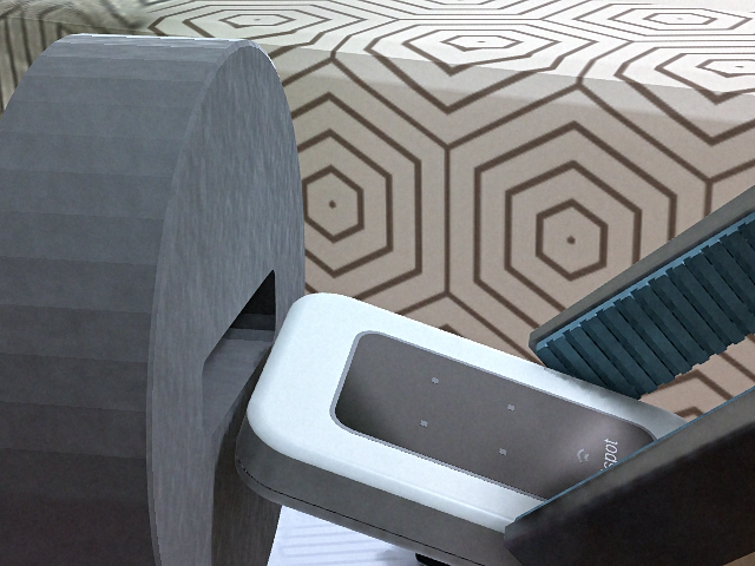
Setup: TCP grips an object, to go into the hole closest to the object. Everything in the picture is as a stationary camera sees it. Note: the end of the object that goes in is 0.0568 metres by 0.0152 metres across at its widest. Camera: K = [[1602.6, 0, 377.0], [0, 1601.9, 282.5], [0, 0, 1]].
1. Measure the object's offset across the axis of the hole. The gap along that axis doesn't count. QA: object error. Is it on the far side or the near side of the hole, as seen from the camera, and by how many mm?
Far side, 3.3 mm
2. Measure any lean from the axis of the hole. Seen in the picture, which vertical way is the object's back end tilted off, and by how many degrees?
Down, 16°
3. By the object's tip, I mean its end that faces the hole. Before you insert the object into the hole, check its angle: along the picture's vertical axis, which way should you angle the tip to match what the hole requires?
Down
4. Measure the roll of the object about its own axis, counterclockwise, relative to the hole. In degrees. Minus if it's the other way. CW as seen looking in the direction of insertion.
11
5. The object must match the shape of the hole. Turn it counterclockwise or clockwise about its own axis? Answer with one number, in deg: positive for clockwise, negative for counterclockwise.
11
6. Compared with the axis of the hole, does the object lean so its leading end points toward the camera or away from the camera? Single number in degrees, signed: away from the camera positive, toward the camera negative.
-10
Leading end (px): (262, 374)
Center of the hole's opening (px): (242, 349)
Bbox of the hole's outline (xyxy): [201, 265, 276, 447]
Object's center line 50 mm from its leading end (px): (501, 459)
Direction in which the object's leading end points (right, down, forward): [-0.94, -0.34, 0.00]
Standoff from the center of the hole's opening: 0.36 cm
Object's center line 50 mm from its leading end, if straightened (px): (515, 391)
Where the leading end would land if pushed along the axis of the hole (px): (244, 373)
